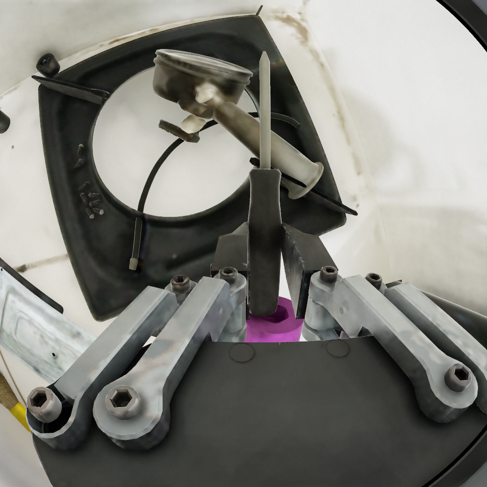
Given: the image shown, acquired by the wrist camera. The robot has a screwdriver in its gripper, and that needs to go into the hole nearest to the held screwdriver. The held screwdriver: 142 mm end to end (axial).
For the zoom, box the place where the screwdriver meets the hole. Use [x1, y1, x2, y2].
[180, 180, 330, 330]
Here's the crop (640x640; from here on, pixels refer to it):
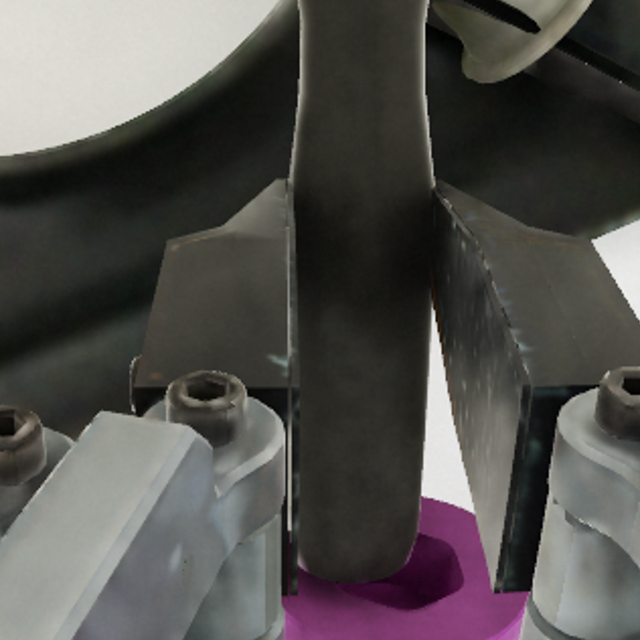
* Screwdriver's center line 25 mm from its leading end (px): [355, 395]
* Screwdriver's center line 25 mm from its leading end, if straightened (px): [366, 401]
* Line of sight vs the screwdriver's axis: 56°
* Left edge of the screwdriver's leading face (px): [291, 554]
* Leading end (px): [350, 558]
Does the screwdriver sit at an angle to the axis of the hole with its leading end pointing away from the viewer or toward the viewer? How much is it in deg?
3° toward
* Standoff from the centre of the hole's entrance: 1 mm
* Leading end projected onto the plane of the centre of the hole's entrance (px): [349, 565]
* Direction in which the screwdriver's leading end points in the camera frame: [0.00, 0.95, 0.31]
